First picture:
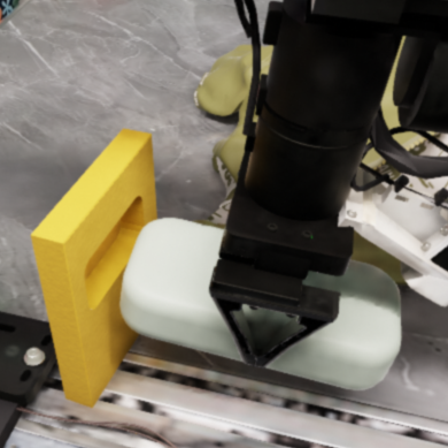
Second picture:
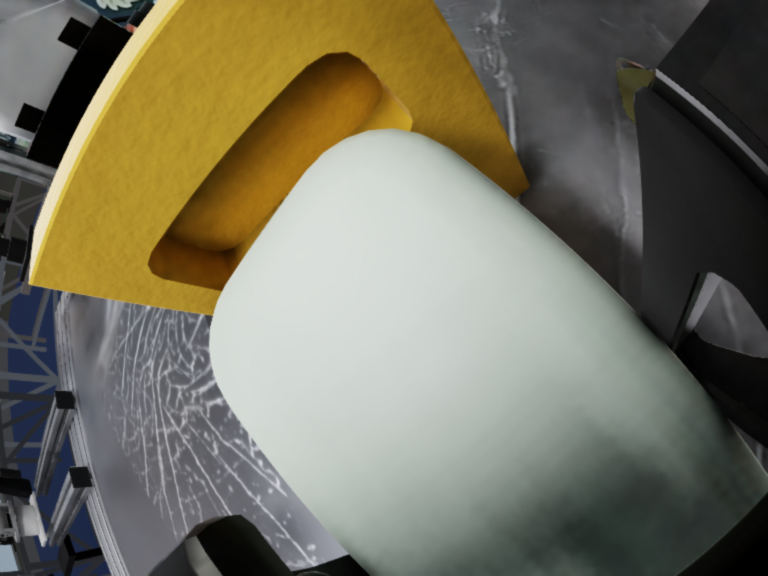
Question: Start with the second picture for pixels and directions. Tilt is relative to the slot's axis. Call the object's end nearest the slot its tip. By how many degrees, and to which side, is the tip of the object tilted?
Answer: 15° to the left

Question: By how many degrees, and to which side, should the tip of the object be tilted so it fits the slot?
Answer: 15° to the right

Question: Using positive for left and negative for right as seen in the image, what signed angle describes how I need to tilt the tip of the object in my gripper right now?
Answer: -15°

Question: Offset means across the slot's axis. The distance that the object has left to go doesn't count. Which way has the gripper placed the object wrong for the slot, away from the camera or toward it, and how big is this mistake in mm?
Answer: Away from the camera, 8 mm.

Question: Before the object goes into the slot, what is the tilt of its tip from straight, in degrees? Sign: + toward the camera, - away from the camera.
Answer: +3°

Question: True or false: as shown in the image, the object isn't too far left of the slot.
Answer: True

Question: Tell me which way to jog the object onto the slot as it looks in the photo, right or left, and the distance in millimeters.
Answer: Left, 1 millimeter
